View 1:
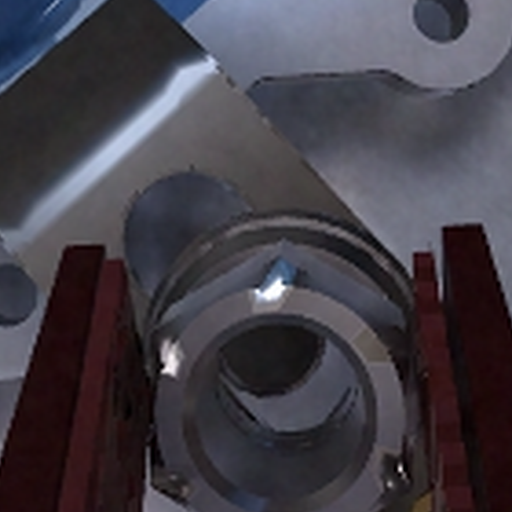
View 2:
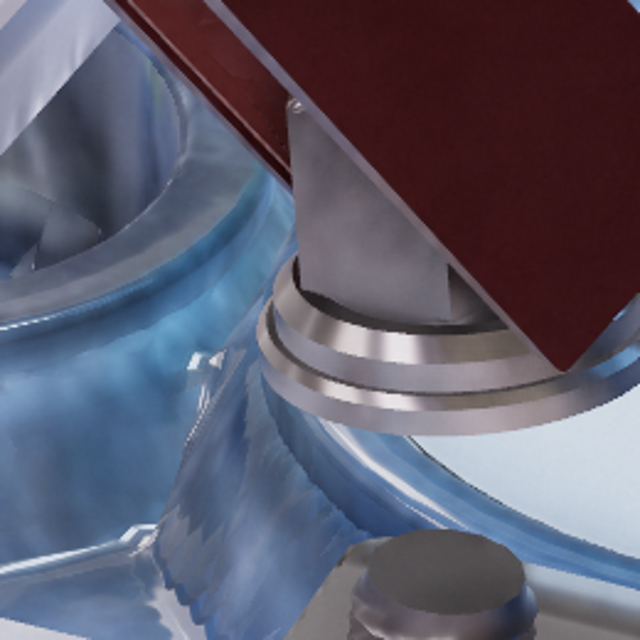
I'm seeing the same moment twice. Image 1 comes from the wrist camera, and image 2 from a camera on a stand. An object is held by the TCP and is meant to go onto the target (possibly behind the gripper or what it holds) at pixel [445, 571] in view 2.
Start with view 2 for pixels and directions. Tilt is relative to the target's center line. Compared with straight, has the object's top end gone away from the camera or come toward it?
Away
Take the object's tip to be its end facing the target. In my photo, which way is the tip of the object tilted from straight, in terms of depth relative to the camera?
Toward the camera
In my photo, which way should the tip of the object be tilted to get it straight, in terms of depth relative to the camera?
Away from the camera
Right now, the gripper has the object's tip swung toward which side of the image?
Right
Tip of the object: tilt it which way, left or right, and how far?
7.4° to the left
